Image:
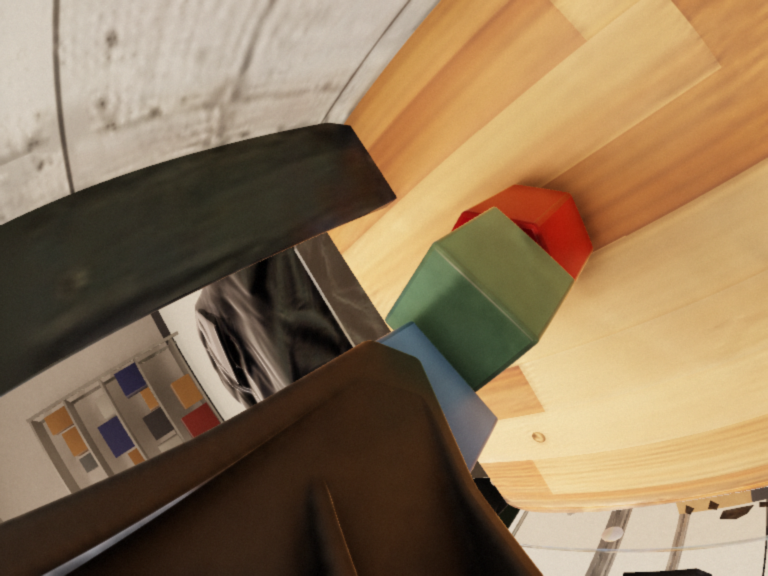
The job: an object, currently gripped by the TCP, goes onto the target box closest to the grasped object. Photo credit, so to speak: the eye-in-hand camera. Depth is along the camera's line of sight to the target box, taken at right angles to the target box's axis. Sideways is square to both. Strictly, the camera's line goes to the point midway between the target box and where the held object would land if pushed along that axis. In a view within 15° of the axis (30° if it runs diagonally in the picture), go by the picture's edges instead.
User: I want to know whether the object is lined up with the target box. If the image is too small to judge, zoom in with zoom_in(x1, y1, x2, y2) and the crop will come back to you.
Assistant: zoom_in(240, 166, 650, 576)
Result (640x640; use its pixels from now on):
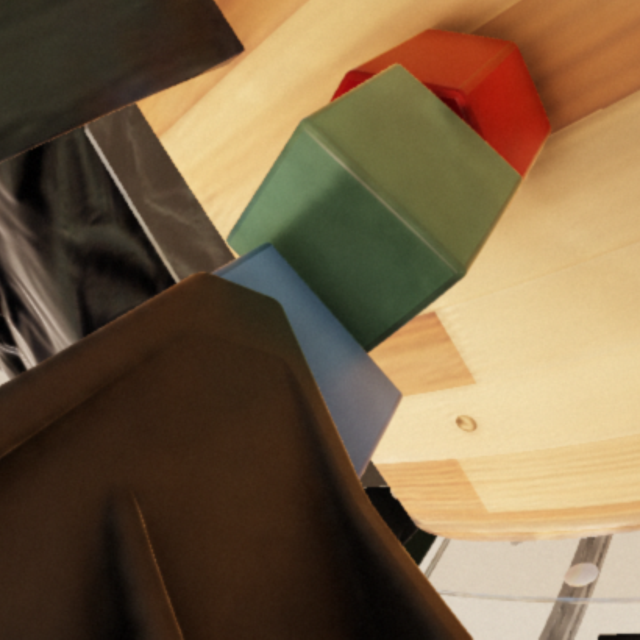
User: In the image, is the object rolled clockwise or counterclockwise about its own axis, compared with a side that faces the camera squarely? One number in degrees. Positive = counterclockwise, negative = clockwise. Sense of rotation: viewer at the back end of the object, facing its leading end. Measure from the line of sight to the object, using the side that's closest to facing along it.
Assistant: -6
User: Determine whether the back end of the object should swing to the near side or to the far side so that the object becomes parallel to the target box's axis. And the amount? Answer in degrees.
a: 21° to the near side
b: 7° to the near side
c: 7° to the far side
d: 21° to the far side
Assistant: d
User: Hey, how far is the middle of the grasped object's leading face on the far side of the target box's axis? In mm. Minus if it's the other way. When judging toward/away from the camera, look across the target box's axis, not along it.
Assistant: 18
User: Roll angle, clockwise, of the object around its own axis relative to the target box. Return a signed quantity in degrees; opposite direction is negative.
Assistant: 4
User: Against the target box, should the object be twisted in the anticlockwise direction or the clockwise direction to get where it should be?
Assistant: anticlockwise
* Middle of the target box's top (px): (328, 257)
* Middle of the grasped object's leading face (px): (275, 367)
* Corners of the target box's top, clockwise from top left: (299, 115), (468, 277), (348, 370), (220, 241)
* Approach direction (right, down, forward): [0.64, -0.42, 0.65]
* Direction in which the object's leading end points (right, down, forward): [0.49, -0.17, 0.86]
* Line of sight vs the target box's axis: 46°
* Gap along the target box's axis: 7 mm
